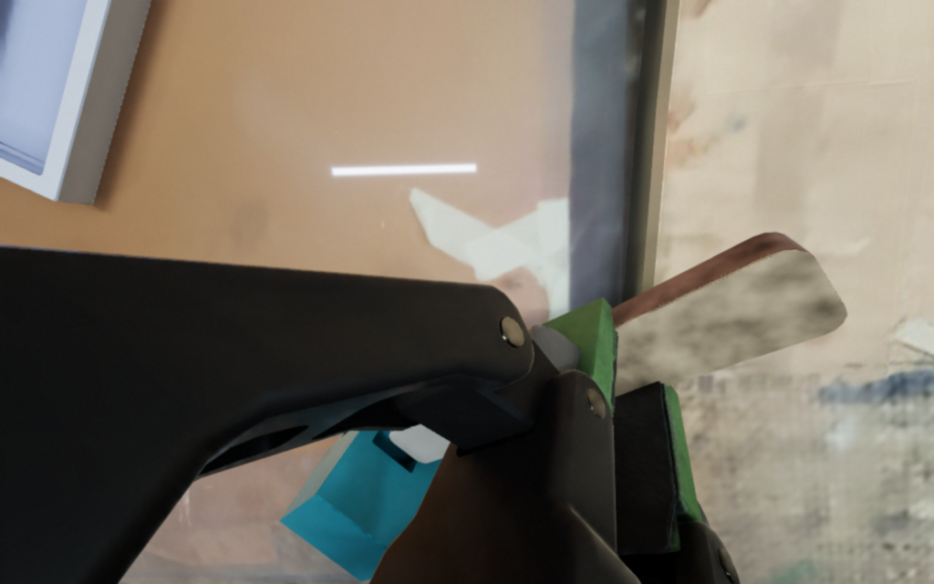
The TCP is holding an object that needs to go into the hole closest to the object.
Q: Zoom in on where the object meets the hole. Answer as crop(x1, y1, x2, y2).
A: crop(340, 410, 440, 510)
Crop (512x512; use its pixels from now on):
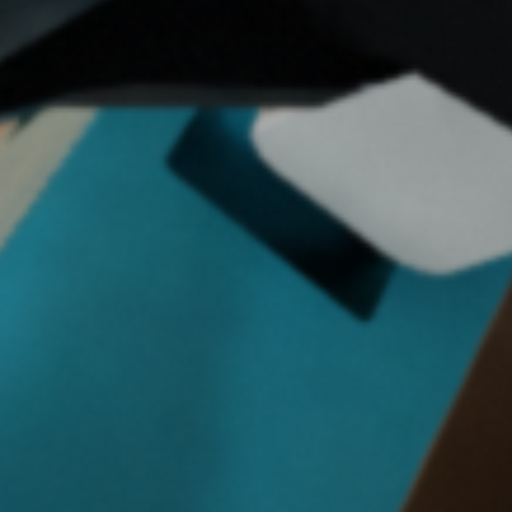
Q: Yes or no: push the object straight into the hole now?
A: No. Tilt the object's back end 7 deg toward the top of the picture, pivoting on its leading end. Roll it 5 deg clockwise, as seen from its back end. Move the object 0.5 mm toward the top of the picture. Then slide it straight in.
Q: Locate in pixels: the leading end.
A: (345, 171)
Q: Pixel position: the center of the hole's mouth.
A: (289, 202)
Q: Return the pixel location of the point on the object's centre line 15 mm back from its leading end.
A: (448, 129)
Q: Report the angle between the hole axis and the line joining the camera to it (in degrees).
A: 32 deg
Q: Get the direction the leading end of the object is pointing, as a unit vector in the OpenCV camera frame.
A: [-0.67, 0.50, 0.55]
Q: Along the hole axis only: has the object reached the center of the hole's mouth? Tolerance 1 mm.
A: no
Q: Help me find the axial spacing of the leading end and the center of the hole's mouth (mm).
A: 9.8 mm
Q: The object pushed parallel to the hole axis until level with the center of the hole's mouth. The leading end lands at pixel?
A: (292, 207)
